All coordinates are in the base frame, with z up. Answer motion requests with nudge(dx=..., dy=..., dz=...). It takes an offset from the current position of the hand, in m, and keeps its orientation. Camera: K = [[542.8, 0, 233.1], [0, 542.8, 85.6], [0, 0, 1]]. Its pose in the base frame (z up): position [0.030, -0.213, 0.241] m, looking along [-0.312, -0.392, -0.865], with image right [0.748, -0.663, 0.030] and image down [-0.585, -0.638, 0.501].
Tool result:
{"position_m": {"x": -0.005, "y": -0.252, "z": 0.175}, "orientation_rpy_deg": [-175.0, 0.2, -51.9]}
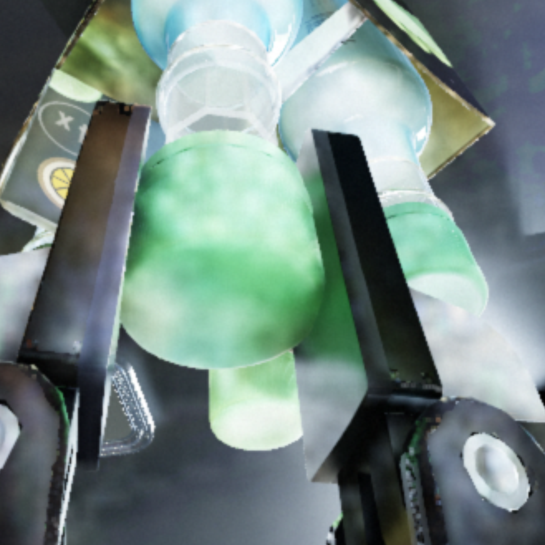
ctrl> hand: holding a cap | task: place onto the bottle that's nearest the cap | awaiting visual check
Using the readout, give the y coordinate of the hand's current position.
-0.252 m

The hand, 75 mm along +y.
nudge(dx=0.000, dy=0.075, dz=0.000)

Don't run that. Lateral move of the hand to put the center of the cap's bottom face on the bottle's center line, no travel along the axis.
nudge(dx=-0.003, dy=-0.003, dz=0.000)
